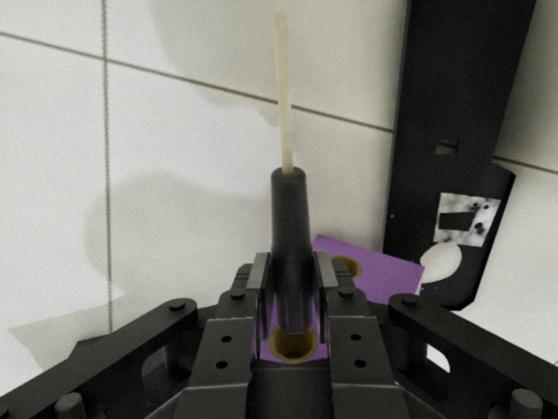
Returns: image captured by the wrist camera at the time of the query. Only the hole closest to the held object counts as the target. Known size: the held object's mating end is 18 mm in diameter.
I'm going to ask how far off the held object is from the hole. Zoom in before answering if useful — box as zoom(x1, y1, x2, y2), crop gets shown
zoom(210, 240, 380, 410)
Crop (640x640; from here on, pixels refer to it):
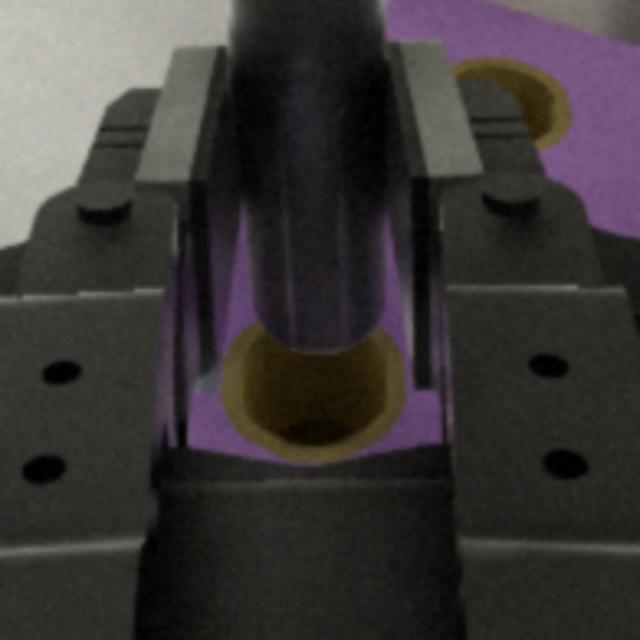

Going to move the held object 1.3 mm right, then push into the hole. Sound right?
Not yet. That move goes the wrong way. Shift the held object 1.3 mm left. Then slide it straight in.
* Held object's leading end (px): (320, 310)
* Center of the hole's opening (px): (313, 378)
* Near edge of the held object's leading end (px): (322, 362)
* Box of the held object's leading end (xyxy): [258, 262, 382, 361]
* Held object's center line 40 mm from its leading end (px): (308, 73)
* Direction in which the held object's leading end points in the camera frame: [0.06, 0.85, 0.53]
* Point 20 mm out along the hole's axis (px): (308, 277)
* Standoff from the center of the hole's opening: 13.8 mm
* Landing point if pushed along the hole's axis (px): (322, 378)
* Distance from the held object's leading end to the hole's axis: 1.3 mm
